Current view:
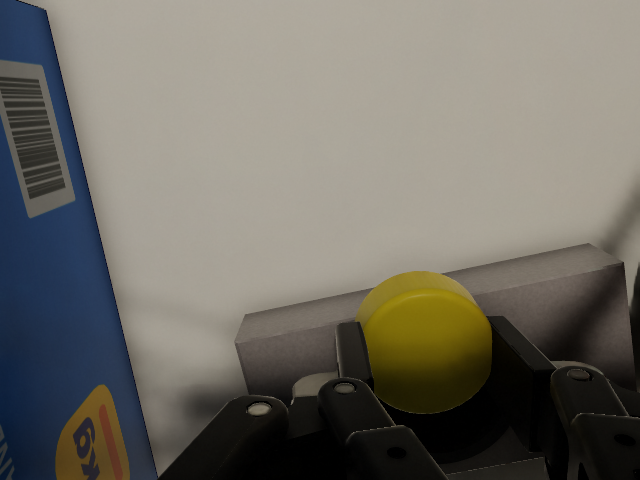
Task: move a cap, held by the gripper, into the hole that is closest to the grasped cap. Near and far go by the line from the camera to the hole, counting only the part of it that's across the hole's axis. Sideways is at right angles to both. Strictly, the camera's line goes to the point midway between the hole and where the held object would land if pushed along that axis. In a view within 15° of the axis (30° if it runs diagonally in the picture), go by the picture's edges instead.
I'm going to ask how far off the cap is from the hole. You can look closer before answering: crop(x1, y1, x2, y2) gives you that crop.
crop(250, 90, 640, 480)
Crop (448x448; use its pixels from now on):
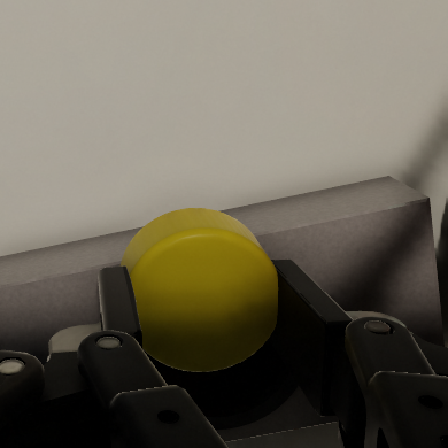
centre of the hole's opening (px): (218, 348)
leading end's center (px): (192, 276)
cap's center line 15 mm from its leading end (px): (201, 302)
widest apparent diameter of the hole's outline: 157 px
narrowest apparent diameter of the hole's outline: 139 px
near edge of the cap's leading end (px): (167, 212)
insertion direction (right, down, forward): [0.02, -0.24, 0.97]
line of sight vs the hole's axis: 31°
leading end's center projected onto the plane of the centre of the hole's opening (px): (191, 275)
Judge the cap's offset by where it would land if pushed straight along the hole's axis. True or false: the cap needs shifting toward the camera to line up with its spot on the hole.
False
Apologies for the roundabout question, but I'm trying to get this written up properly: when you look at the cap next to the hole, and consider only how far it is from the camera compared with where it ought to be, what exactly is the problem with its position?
It's too close to the camera
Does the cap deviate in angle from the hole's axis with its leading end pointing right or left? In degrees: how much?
right, 1°
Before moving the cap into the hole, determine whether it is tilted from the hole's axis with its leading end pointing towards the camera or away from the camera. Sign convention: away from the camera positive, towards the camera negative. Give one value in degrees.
-1
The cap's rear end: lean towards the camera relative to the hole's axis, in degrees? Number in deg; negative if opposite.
-1
